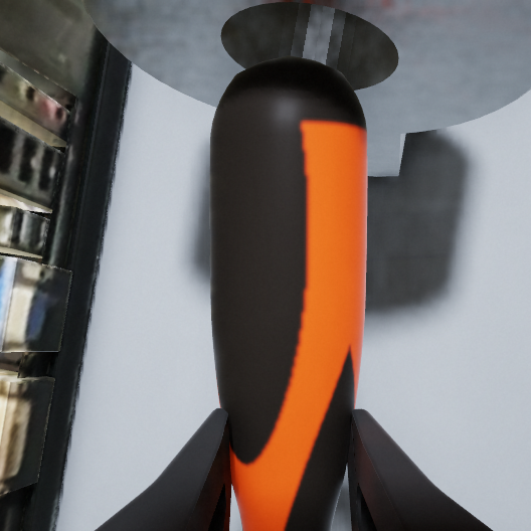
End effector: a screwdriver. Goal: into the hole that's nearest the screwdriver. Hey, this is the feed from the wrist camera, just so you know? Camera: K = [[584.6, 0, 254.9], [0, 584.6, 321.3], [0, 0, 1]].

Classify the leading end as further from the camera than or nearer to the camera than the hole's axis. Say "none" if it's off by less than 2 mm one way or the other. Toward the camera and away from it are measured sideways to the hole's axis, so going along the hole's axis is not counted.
none

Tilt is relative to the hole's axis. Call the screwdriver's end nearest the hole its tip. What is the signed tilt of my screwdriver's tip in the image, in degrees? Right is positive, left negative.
-10°

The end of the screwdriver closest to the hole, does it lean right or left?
It leans left.

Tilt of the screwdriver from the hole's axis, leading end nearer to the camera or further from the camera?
nearer
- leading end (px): (288, 55)
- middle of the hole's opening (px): (308, 53)
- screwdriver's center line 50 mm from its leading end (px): (287, 322)
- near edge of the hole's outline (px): (318, 4)
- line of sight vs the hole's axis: 65°
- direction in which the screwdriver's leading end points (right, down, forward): [-0.01, -0.99, -0.17]

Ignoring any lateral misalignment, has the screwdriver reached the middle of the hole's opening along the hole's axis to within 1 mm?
yes
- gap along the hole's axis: 1 mm
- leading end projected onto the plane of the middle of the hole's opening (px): (289, 50)
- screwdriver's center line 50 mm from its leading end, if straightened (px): (242, 322)
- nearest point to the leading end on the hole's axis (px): (307, 58)
